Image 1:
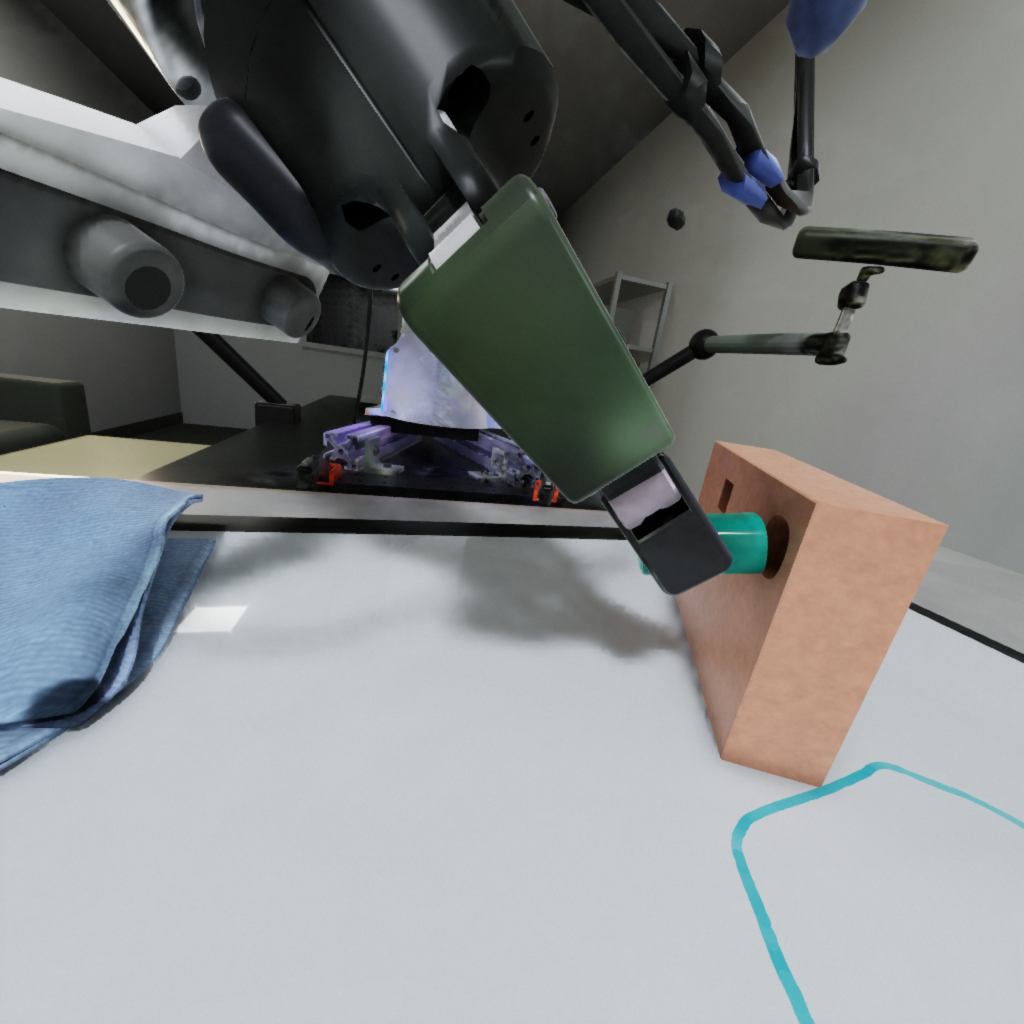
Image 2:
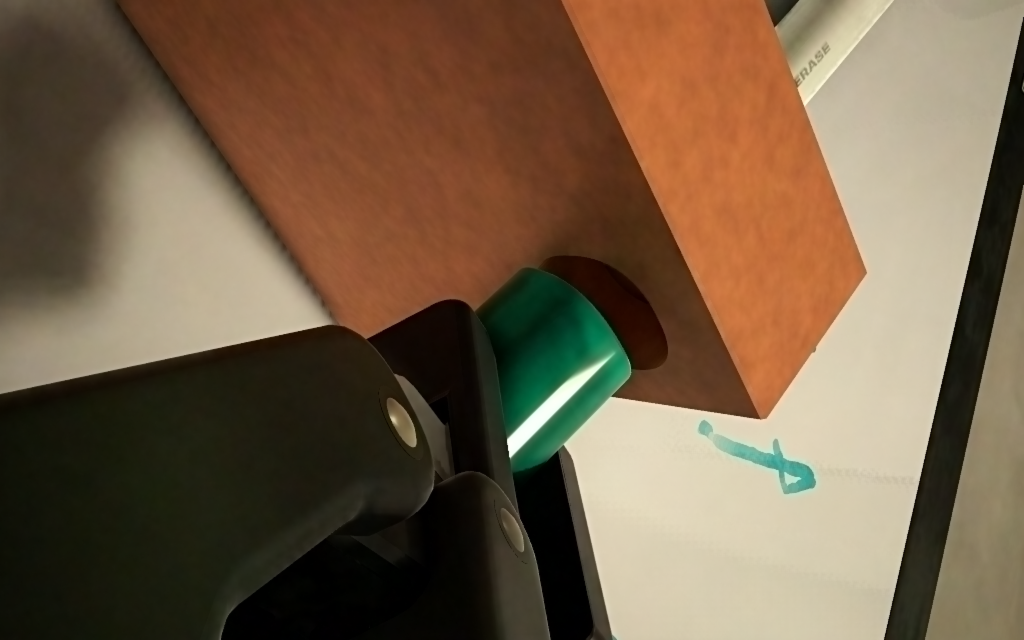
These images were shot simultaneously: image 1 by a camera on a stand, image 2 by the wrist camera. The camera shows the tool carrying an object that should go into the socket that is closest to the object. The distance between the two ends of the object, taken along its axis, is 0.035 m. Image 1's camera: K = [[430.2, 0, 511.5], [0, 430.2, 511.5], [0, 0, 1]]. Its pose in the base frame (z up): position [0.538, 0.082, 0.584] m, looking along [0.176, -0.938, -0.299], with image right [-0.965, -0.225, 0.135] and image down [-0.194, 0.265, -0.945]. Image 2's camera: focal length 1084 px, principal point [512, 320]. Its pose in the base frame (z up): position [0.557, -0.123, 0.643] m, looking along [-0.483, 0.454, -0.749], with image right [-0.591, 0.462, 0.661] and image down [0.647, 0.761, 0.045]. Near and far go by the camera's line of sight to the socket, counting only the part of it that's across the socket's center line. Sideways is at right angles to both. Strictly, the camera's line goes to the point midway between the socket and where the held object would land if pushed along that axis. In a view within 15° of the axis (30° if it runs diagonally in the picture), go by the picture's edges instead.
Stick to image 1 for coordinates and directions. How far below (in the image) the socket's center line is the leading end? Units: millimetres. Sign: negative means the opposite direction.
-0.2
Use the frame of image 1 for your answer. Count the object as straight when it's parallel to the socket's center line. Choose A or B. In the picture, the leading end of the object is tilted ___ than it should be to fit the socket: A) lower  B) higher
B
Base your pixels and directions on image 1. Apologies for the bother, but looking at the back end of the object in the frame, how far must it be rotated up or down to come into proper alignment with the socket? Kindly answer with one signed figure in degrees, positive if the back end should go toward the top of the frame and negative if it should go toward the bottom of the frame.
+13°
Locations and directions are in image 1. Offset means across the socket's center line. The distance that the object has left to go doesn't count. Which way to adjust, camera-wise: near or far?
Near.
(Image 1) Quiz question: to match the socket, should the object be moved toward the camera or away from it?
Toward it
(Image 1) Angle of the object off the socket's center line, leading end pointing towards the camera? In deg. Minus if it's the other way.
1
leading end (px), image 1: [756, 542]
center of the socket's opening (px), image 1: [772, 546]
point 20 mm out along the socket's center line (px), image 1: [703, 533]
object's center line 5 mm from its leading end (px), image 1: [738, 543]
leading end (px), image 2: [575, 322]
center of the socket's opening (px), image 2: [600, 314]
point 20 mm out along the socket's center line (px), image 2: [508, 421]
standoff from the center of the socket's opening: 3.9 mm
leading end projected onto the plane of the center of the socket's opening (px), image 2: [592, 302]
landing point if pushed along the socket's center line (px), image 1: [769, 545]
